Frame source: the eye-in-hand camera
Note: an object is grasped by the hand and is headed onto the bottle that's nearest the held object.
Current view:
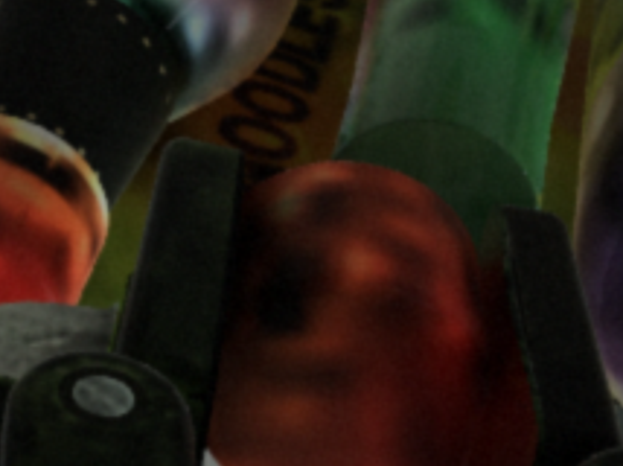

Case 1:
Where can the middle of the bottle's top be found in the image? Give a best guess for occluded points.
(429, 210)
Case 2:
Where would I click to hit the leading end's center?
(342, 279)
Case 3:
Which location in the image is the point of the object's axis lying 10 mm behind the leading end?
(340, 346)
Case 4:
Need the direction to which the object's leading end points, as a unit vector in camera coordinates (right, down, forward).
[0.00, -0.54, 0.84]
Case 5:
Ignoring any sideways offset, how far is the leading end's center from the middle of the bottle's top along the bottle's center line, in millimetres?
15 mm
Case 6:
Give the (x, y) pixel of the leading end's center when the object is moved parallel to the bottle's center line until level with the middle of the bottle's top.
(368, 182)
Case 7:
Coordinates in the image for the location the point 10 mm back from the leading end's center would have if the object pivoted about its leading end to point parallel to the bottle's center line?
(323, 353)
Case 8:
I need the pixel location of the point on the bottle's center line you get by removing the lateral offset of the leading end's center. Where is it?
(409, 309)
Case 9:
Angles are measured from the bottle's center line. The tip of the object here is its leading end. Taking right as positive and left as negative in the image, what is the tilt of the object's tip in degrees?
-8°
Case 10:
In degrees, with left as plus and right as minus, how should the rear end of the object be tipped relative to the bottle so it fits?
+8°
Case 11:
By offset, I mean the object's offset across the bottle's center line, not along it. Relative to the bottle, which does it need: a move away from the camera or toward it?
away
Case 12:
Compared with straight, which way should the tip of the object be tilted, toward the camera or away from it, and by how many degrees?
Toward the camera, 6°
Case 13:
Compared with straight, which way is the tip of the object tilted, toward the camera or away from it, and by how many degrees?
Away from the camera, 6°
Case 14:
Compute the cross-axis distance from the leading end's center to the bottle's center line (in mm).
7 mm
